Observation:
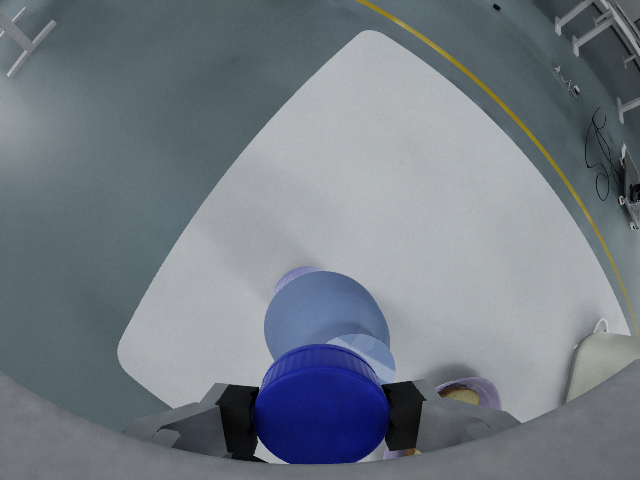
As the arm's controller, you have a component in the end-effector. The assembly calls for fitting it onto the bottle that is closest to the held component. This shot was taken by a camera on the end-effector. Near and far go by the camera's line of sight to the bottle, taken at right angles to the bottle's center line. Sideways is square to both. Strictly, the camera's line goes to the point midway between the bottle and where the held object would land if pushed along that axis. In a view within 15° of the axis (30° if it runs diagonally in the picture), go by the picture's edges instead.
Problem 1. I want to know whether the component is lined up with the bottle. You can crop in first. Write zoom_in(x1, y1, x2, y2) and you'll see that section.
zoom_in(170, 220, 430, 480)
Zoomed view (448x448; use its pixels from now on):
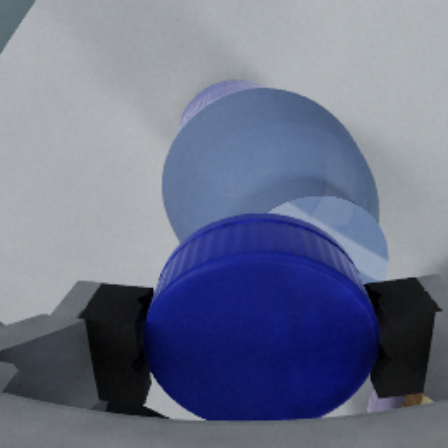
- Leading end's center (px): (259, 304)
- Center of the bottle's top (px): (315, 269)
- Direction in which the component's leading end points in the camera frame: [-0.01, 0.04, 1.00]
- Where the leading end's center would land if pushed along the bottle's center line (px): (253, 285)
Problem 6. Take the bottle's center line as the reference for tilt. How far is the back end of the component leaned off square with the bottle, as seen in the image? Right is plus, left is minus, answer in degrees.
-8°
